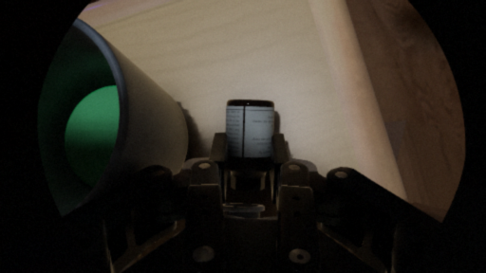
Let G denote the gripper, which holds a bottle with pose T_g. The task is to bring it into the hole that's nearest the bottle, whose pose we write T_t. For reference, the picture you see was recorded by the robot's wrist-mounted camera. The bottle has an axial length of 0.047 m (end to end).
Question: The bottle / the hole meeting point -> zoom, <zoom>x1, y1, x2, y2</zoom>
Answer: <zoom>180, 80, 330, 230</zoom>
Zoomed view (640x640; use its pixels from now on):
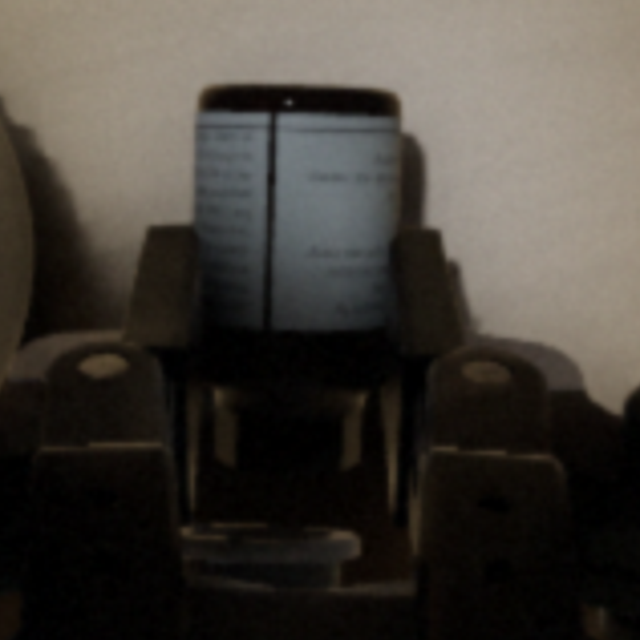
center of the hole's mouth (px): (261, 532)
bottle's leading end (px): (287, 459)
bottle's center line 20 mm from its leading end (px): (292, 303)
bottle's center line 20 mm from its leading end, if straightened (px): (290, 303)
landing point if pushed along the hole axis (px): (286, 533)
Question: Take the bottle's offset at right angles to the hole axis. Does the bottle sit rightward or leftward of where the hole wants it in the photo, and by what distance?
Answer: Rightward, 3 mm
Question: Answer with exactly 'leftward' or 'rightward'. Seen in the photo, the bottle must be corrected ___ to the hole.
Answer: leftward
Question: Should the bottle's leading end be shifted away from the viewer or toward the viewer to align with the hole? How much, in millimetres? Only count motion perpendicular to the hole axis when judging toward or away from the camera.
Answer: Hard to tell from this view: somewhere between 15 mm toward and 10 mm away. A closer look or another angle would help.
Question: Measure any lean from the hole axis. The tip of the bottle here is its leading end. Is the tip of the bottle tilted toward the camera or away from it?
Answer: away
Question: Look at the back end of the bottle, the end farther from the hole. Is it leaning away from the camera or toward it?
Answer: Toward it
